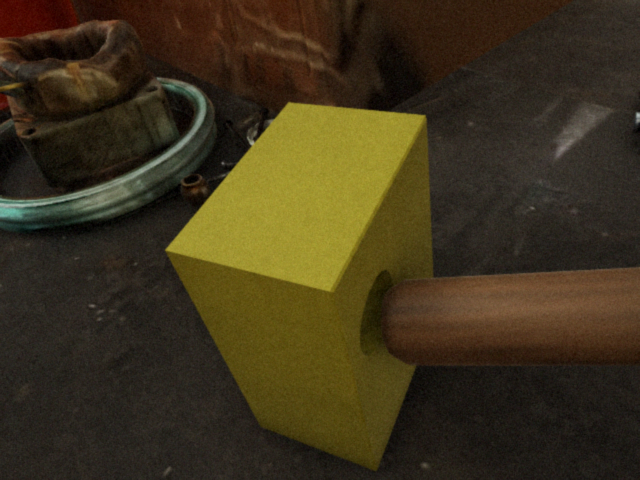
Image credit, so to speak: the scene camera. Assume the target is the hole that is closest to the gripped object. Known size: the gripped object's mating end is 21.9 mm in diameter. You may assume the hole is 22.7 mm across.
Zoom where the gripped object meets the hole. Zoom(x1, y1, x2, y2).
zoom(260, 100, 640, 480)
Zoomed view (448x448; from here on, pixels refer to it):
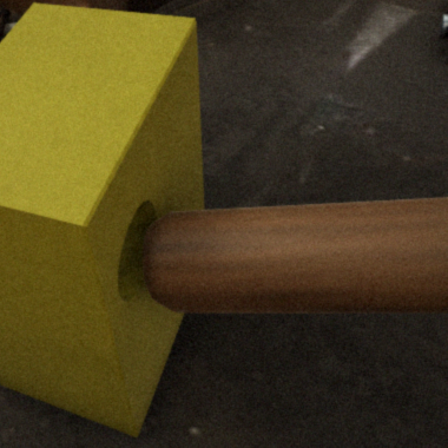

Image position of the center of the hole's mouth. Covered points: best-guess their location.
[137, 250]

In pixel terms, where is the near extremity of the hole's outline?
[122, 246]

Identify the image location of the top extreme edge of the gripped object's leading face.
[153, 220]

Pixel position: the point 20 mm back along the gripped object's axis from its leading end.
[244, 260]

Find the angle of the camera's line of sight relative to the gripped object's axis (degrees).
72

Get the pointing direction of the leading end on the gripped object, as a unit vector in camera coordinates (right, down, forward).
[-0.90, 0.09, 0.43]

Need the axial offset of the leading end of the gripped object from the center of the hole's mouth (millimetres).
3.3

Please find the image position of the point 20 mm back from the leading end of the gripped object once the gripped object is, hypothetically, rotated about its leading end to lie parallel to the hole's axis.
[243, 285]

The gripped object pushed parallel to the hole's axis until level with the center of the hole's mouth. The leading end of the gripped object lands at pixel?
[140, 258]

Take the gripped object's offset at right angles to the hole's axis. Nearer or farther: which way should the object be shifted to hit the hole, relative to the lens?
Nearer

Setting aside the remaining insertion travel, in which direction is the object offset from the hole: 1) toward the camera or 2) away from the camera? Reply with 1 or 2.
2

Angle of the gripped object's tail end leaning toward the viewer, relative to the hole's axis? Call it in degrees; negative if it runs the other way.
4

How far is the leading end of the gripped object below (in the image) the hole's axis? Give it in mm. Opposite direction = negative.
1.5

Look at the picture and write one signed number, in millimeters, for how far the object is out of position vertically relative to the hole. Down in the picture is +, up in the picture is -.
+1.5 mm

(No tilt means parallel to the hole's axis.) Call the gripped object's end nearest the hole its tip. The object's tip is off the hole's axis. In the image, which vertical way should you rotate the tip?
Up

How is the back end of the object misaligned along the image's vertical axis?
Tilted up

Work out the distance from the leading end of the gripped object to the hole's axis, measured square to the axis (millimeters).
3.3

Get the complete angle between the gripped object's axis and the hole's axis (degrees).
16
